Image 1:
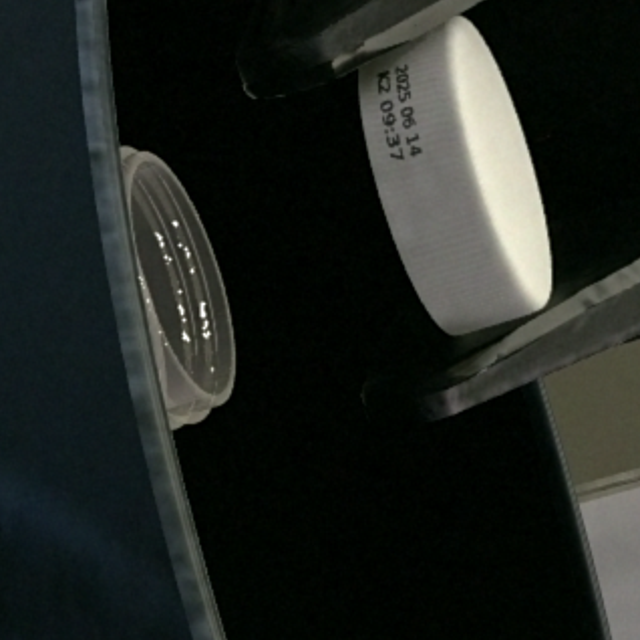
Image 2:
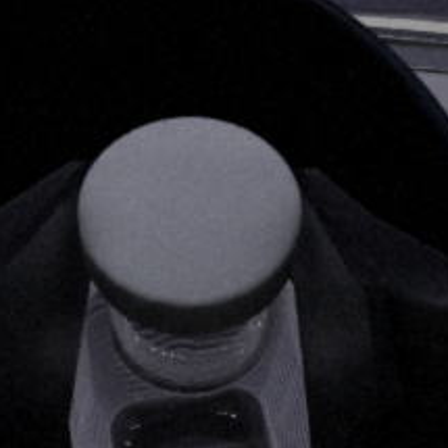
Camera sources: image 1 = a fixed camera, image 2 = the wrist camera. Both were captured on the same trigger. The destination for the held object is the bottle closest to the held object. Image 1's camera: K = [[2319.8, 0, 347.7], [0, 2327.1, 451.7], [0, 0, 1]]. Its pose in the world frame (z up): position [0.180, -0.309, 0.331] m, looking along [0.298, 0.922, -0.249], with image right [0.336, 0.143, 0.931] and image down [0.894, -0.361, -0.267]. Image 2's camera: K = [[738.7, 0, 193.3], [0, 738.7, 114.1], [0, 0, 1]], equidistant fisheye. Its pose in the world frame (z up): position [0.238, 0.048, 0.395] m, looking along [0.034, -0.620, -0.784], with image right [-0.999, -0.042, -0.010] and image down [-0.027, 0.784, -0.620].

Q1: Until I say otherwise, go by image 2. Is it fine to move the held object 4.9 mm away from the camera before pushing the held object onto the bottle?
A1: Yes. It's already straight, so go ahead.
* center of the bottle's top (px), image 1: (183, 277)
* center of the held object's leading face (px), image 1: (414, 188)
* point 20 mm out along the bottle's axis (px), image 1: (324, 233)
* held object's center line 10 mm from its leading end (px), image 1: (486, 166)
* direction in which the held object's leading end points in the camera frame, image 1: [-0.93, 0.25, 0.28]
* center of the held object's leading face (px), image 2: (190, 238)
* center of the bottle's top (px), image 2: (188, 287)
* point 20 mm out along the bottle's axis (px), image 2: (186, 245)
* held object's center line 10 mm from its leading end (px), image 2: (189, 209)
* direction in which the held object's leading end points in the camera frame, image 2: [0.01, 0.64, 0.76]
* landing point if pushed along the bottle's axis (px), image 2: (192, 306)
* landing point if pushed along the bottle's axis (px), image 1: (188, 259)
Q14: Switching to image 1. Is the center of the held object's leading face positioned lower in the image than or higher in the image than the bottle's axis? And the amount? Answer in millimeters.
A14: 2.1 mm higher
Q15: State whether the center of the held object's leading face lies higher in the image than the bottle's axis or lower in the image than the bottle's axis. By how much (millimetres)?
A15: 2.1 mm higher
